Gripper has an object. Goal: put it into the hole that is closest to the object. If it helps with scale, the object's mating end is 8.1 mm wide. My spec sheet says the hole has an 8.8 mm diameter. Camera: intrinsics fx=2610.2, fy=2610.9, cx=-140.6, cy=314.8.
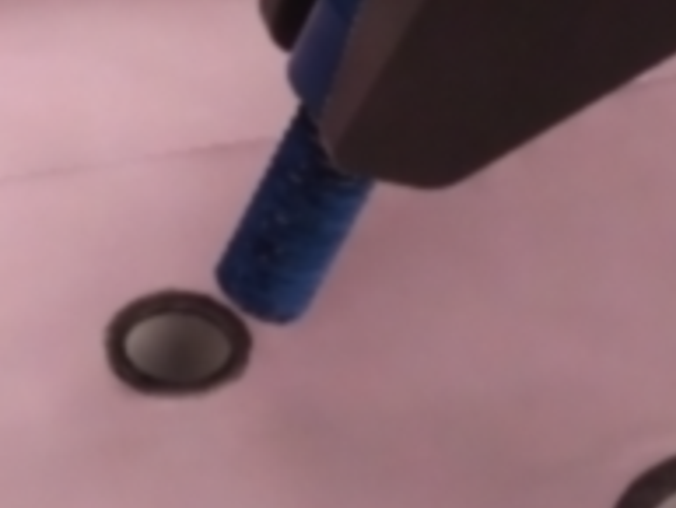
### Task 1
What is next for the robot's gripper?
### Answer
Swing the object's tail end 19.0° left and 9.0° towards the camera, pivoting on its lower end. Shift the object 0.0064 m left and 0.0020 m away from the camera. Then guide it straight in.
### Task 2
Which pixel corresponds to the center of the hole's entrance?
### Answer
(177, 344)
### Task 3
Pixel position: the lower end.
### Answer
(258, 293)
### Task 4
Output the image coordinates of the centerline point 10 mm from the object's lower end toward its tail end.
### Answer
(308, 199)
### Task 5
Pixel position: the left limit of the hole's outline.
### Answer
(124, 340)
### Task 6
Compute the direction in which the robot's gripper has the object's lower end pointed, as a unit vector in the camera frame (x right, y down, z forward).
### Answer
[-0.30, 0.74, 0.60]
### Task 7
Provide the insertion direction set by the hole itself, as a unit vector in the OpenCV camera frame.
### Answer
[0.04, 0.71, 0.70]
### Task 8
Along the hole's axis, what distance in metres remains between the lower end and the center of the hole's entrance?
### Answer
0.0086 m
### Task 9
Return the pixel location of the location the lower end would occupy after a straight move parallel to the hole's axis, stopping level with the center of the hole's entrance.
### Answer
(252, 366)
